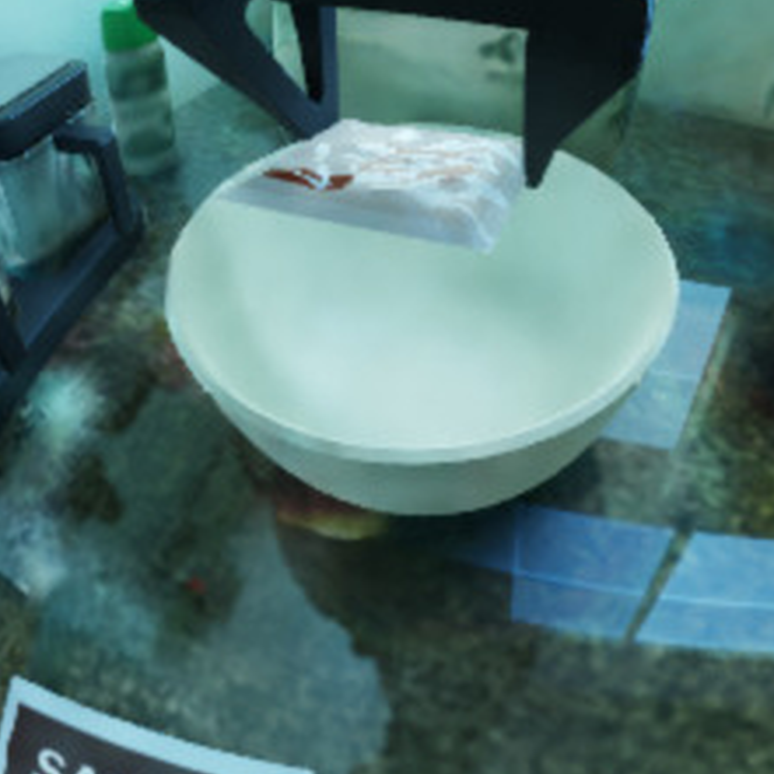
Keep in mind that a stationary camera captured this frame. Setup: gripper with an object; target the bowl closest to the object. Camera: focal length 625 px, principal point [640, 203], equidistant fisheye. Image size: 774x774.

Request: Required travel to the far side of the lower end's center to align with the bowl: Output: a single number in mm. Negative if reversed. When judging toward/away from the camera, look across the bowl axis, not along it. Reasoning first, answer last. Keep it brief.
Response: Lower end at [395, 171], bowl at [419, 236]
Gap along the axis ≈ 33.8 mm
Pushed straight in, it lands at [399, 276]
Its miss has a component of 38.4 px to the near side
Scale that way ≈ 2.07 px/mm
Offset = 38.4 / 2.07 = 18.6 mm
Final answer: +18.6

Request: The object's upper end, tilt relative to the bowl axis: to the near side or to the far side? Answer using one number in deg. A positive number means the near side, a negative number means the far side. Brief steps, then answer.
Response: If it were straight, the object would be seen about 60° from end-on
It's seen about 71° from end-on
Its upper end leans 71 - 60 = 11° to the far side, so its lower end points to the near side
Final answer: -11

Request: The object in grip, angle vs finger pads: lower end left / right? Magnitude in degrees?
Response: Can't tell exactly from this view: somewhere between 16° left and 20° right. A closer look or another angle would help.

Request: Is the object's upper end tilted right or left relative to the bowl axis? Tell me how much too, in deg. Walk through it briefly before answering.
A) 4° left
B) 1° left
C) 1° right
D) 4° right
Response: Lower end at [395, 171]
10 mm back along its center line: [397, 132]
If it were straight, that would be at [395, 135]
The difference has a component of 2.7 px right
At about 3.99 px/mm, that's 2.7 / 3.99 = 0.7 mm
Its upper end leans asin(0.7 / 10) = 4° that way, so its lower end points left
Final answer: D

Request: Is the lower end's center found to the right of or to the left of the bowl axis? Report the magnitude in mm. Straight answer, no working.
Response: 6.4 mm left

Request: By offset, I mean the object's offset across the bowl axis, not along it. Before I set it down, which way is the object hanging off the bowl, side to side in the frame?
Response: Left

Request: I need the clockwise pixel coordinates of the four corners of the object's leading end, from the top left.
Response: [209, 197], [339, 121], [539, 153], [491, 251]
